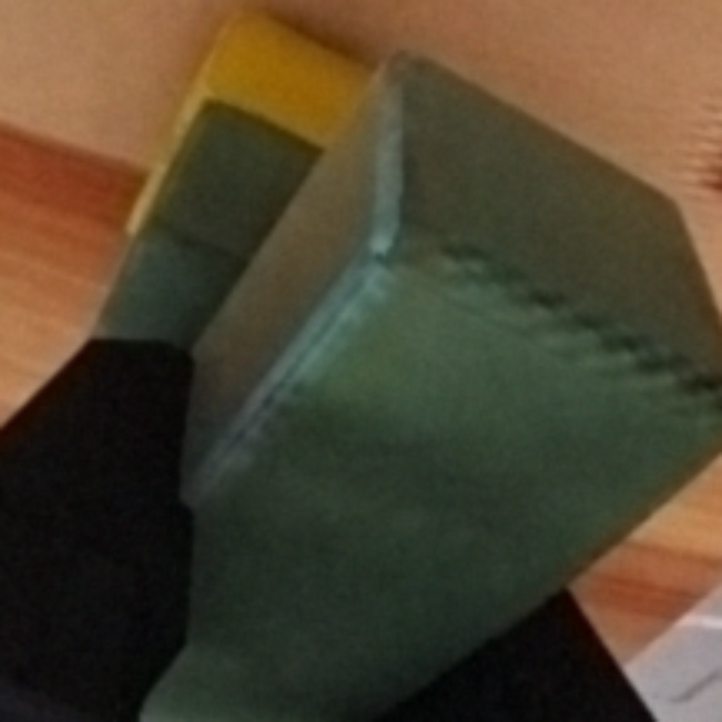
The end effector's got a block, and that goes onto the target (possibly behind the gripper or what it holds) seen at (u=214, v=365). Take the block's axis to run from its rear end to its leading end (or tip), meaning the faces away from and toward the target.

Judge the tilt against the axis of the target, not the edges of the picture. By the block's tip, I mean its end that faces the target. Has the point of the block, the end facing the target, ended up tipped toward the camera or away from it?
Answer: Away from it
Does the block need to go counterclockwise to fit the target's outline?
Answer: Yes
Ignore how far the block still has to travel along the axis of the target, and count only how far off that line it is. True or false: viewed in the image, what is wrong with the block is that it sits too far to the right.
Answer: True
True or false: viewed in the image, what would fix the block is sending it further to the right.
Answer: False
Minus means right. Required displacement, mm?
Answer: 10.9 mm
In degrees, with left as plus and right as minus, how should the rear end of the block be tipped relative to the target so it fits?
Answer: +3°
